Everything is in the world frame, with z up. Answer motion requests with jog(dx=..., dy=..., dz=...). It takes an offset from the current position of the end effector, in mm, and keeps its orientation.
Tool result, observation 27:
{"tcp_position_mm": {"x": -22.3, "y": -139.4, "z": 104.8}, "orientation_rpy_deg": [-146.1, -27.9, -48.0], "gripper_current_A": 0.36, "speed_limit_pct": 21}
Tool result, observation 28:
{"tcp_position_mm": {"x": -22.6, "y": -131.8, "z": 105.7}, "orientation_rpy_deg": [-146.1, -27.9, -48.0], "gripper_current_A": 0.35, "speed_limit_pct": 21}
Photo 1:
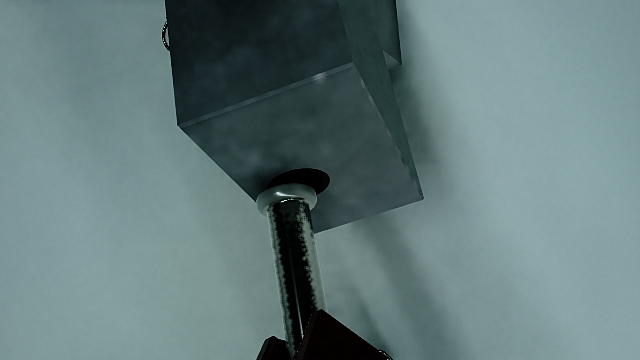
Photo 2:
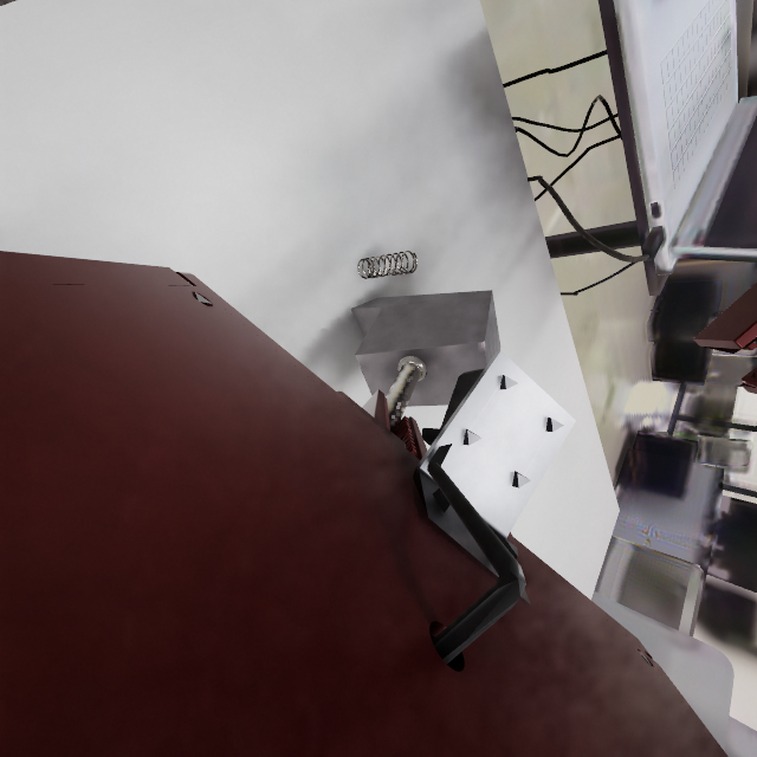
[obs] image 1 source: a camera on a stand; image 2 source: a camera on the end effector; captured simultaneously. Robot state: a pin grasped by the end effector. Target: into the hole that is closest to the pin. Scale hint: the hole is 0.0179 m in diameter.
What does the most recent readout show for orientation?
[-146.1, -27.9, -48.0]
